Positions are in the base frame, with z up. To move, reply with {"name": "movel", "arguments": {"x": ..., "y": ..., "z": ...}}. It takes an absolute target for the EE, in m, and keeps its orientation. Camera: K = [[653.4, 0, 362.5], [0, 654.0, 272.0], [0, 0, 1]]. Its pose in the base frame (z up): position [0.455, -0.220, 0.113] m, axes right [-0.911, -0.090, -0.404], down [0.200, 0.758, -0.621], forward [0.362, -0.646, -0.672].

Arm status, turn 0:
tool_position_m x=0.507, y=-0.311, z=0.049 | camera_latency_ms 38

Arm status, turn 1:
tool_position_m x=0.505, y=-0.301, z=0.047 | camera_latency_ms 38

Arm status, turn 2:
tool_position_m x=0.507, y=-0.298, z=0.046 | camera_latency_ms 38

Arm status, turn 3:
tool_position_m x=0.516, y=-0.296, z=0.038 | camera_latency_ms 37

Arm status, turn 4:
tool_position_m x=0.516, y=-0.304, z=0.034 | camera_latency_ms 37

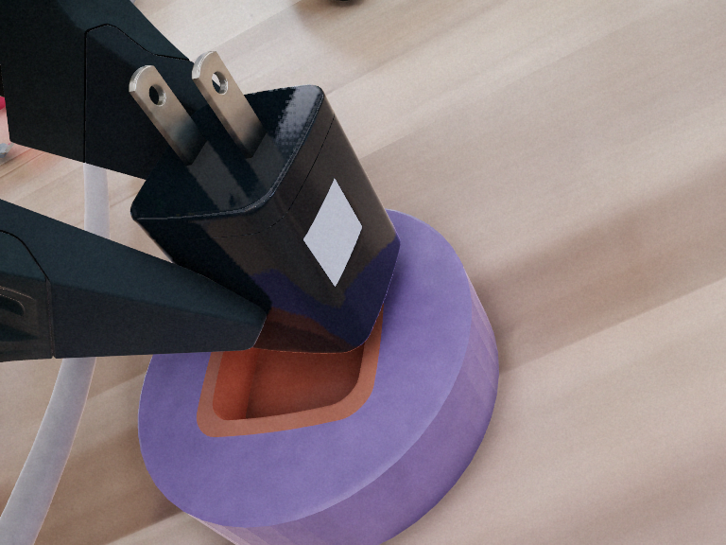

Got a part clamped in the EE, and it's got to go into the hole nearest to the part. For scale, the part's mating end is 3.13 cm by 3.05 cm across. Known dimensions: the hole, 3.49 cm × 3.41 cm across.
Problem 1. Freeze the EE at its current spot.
{"name": "movel", "arguments": {"x": 0.516, "y": -0.304, "z": 0.034}}
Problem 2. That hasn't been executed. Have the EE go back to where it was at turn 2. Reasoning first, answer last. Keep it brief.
Now at x=0.516, y=-0.304, z=0.034
Move by x=-0.009, y=0.006, z=0.012
x: 0.516 - 0.009 = 0.507
y: -0.304 + 0.006 = -0.298
z: 0.034 + 0.012 = 0.046
Answer: {"name": "movel", "arguments": {"x": 0.507, "y": -0.298, "z": 0.046}}
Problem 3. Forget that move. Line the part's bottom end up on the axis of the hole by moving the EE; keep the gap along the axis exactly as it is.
{"name": "movel", "arguments": {"x": 0.525, "y": -0.297, "z": 0.034}}
